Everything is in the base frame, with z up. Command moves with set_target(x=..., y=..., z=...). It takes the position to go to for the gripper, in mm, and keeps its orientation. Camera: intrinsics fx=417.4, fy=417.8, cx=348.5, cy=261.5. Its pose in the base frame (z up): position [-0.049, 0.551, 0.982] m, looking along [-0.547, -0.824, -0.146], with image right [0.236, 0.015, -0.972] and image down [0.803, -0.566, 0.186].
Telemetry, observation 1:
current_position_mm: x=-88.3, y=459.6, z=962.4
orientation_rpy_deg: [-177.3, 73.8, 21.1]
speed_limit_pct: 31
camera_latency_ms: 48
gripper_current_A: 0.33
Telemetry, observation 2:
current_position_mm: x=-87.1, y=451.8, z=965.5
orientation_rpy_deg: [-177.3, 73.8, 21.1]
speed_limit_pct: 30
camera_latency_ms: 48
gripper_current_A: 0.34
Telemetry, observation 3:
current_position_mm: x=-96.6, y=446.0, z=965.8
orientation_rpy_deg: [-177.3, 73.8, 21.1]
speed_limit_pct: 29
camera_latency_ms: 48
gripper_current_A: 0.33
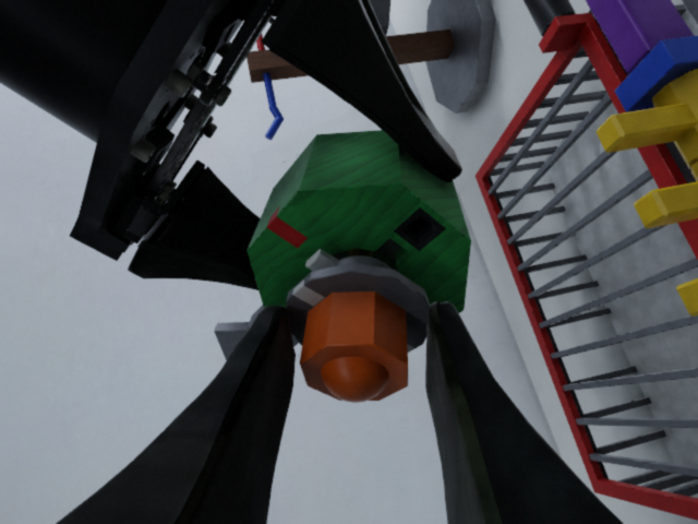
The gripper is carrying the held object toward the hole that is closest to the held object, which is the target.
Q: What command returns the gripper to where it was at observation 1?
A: set_target(x=-88.3, y=459.6, z=962.4)
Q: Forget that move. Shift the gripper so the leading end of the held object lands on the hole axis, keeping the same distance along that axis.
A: set_target(x=-95.7, y=442.9, z=966.2)
